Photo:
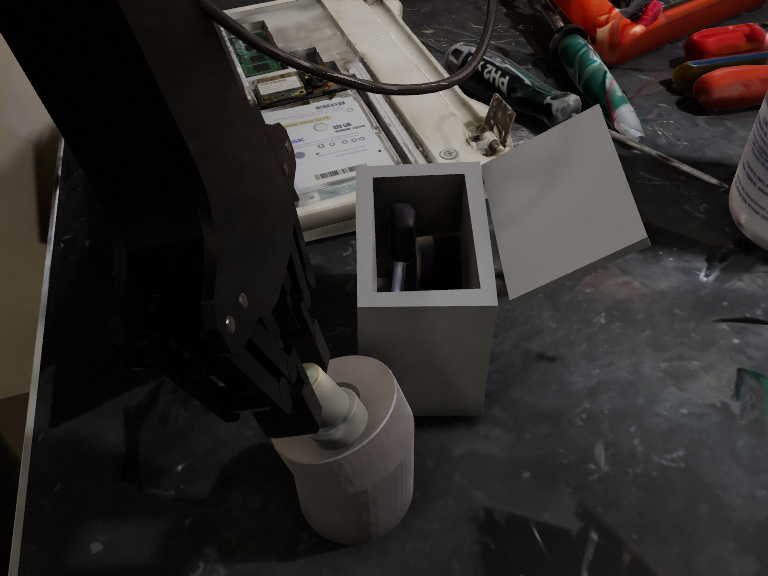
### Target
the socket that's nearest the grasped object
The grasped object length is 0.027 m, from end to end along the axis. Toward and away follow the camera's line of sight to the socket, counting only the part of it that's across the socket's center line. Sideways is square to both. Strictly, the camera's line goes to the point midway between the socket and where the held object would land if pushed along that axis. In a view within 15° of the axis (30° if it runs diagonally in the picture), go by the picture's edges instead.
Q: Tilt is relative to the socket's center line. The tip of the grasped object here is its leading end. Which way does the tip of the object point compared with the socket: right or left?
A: Right
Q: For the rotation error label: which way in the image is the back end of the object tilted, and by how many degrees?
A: Left, 2.8°
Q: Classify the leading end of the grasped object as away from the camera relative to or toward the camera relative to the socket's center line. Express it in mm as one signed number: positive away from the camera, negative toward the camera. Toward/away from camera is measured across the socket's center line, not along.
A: -15.1
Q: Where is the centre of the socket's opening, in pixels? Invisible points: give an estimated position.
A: (331, 405)
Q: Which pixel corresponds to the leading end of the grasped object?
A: (340, 426)
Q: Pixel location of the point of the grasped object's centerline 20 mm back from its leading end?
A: (313, 387)
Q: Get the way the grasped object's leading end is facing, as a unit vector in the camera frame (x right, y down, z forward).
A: [0.40, 0.73, 0.55]
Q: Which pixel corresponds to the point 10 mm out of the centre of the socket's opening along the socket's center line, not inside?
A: (320, 386)
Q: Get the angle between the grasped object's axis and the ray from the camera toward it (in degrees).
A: 48.9°
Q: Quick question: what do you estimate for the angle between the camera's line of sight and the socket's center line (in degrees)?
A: 48.5°
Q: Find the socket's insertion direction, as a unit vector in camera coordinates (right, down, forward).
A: [0.35, 0.74, 0.58]
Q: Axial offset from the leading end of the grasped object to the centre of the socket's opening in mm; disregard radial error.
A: 3.0 mm
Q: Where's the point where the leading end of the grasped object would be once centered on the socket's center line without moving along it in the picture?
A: (328, 399)
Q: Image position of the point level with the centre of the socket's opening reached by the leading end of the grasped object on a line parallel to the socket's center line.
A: (344, 431)
